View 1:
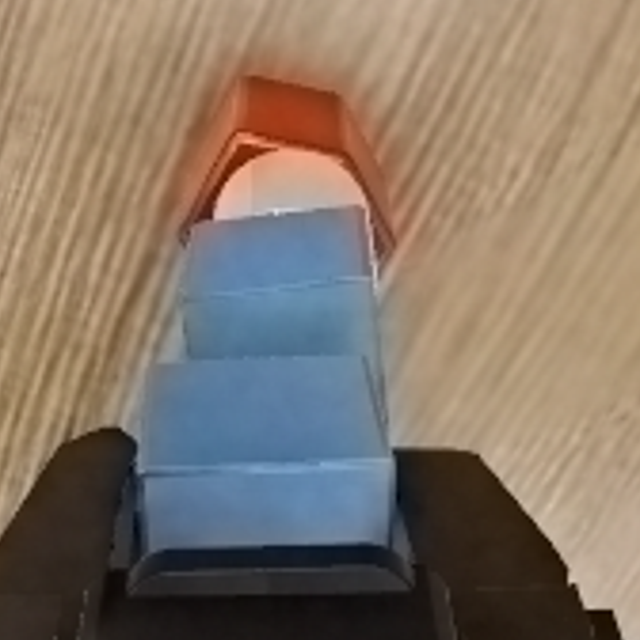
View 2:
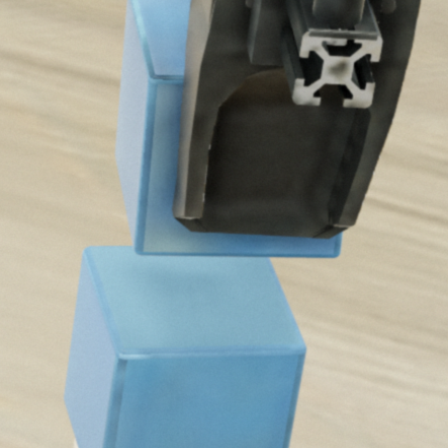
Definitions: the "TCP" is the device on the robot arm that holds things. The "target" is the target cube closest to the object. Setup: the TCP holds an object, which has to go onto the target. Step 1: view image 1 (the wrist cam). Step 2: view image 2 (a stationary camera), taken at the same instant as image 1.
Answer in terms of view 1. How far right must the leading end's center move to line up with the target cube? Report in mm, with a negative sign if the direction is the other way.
3.6

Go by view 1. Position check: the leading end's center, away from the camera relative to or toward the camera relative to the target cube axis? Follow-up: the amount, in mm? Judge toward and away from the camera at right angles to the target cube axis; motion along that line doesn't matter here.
away, 2.0 mm

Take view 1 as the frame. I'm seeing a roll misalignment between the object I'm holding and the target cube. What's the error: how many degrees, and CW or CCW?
7° CW

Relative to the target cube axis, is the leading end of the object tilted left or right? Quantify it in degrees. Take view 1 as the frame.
left, 3°

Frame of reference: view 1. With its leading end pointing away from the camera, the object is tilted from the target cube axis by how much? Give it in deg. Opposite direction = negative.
2

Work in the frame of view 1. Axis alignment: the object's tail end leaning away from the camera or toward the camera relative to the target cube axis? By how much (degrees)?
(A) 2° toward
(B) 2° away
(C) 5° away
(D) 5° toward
A
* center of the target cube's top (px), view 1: [287, 377]
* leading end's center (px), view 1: [260, 454]
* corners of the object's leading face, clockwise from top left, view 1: [144, 359], [371, 351], [367, 542], [157, 549]
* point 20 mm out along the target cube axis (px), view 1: [287, 448]
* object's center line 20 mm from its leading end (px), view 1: [266, 534]
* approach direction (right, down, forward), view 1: [0.01, -0.52, 0.86]
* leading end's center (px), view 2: [224, 206]
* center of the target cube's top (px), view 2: [193, 294]
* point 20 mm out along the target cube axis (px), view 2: [210, 183]
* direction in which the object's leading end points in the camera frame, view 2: [-0.08, 0.86, 0.50]
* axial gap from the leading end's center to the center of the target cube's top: 18.5 mm
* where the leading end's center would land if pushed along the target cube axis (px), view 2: [208, 309]
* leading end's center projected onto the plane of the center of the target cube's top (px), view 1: [263, 388]
